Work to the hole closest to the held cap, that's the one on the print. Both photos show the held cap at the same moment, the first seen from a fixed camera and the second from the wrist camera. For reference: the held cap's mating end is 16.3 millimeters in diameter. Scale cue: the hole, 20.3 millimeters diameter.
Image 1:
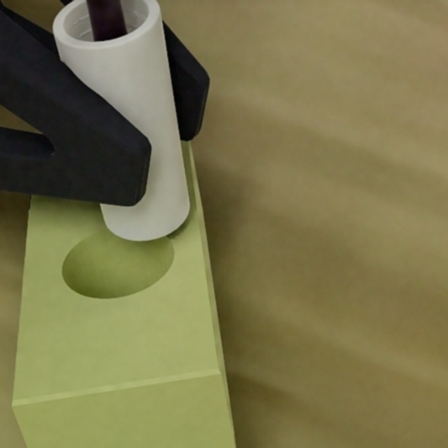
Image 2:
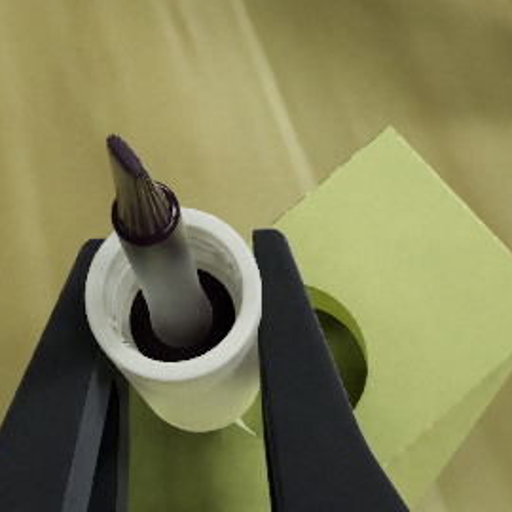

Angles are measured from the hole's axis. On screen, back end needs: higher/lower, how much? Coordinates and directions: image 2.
Lower, 4°
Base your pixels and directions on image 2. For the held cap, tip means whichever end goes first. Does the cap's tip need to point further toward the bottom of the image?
No
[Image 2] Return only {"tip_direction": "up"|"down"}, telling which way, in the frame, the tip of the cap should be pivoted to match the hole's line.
{"tip_direction": "up"}
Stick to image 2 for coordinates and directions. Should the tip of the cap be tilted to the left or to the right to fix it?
The tip should be tilted to the right.
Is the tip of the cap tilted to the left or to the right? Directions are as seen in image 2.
The tip is tilted to the left.
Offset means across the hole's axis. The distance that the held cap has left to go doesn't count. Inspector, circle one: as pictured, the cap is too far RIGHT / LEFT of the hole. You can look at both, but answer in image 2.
Left
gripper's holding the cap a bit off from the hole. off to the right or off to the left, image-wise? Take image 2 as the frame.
to the left
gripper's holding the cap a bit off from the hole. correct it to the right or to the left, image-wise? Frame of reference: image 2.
to the right
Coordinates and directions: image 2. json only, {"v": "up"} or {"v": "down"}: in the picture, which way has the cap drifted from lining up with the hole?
{"v": "down"}
